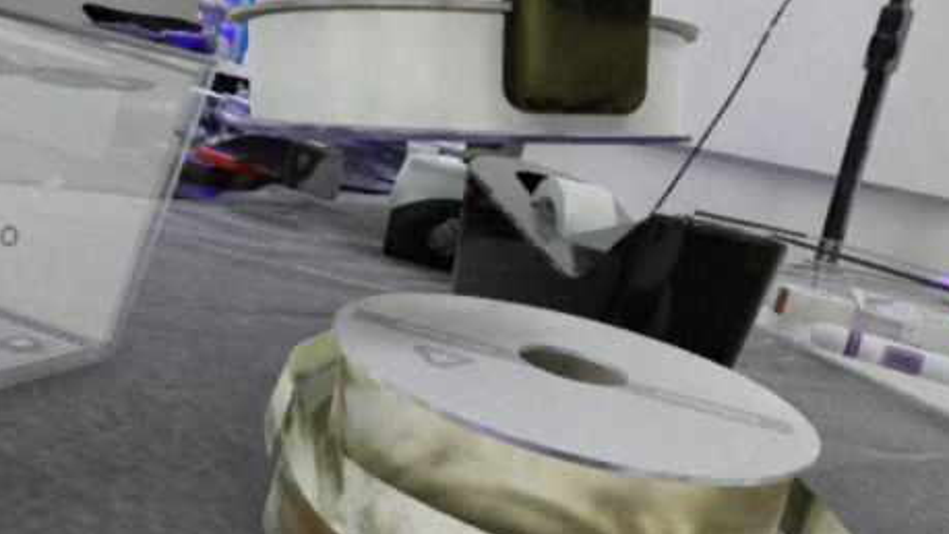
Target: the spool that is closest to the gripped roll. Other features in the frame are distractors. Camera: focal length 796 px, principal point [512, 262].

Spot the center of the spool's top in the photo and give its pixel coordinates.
[573, 363]
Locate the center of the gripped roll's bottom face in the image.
[467, 133]
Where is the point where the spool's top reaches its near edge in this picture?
[587, 457]
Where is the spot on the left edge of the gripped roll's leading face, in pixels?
[251, 125]
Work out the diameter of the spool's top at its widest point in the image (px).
501 px
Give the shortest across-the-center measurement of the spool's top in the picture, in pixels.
133 px
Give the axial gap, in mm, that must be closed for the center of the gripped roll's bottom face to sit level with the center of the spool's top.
33.7 mm
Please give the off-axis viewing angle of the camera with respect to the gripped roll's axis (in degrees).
87.8°
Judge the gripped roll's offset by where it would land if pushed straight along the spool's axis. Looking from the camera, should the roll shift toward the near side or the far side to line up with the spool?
Near side
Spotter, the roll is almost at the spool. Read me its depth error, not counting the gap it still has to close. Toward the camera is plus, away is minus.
-18.3 mm
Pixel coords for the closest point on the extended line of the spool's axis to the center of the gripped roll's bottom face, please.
[623, 171]
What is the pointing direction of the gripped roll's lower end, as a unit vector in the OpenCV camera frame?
[-0.04, 0.98, 0.20]
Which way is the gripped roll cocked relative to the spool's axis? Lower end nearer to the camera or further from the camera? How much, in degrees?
Further, 2.7°
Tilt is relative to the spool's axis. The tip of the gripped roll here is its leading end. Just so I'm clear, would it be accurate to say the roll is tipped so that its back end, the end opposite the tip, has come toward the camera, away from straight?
Yes
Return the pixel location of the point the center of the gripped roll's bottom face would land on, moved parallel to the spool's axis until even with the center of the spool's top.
[429, 303]
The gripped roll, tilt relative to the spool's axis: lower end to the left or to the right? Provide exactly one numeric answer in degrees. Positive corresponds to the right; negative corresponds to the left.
11.1
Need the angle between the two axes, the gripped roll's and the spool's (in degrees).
11.5°
